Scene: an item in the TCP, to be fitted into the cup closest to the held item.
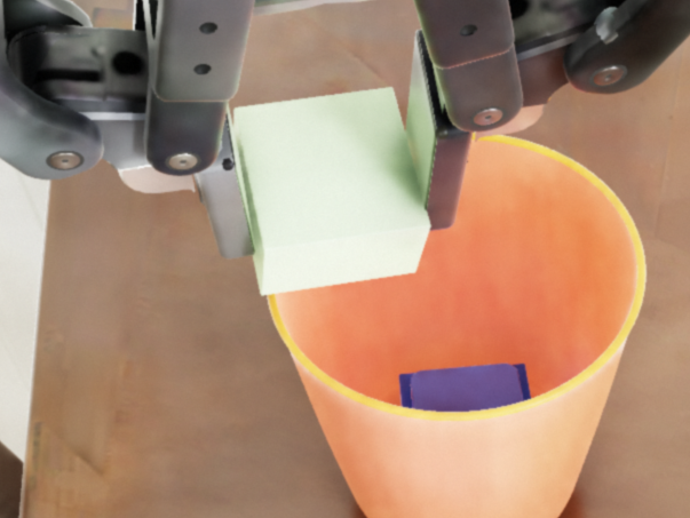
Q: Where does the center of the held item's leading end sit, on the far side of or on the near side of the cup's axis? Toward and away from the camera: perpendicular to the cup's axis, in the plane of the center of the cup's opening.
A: Far side

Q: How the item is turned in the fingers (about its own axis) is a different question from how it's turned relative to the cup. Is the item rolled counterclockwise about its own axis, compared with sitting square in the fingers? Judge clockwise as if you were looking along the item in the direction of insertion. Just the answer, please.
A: Yes

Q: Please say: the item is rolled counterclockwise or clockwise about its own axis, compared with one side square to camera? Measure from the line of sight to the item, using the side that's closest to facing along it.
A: Counterclockwise

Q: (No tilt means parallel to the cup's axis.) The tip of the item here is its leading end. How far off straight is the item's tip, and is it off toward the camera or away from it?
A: 13°, away from the camera

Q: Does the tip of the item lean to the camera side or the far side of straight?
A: It leans to the far side, by 13°.

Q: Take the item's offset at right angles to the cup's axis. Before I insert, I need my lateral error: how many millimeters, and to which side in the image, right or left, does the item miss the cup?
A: 25 mm, left

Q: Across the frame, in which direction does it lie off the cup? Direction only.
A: left

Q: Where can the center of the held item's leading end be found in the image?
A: [322, 215]

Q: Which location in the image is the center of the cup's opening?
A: [451, 262]

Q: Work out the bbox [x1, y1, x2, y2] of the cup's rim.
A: [274, 136, 637, 412]

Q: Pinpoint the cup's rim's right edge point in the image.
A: [634, 241]

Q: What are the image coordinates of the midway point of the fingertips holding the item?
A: [330, 199]

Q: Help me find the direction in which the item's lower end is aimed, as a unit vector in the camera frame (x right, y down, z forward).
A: [-0.05, 0.42, 0.91]

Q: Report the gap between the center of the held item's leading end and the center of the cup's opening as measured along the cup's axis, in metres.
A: 0.012

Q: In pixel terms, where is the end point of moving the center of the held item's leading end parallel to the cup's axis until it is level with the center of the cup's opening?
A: [329, 255]
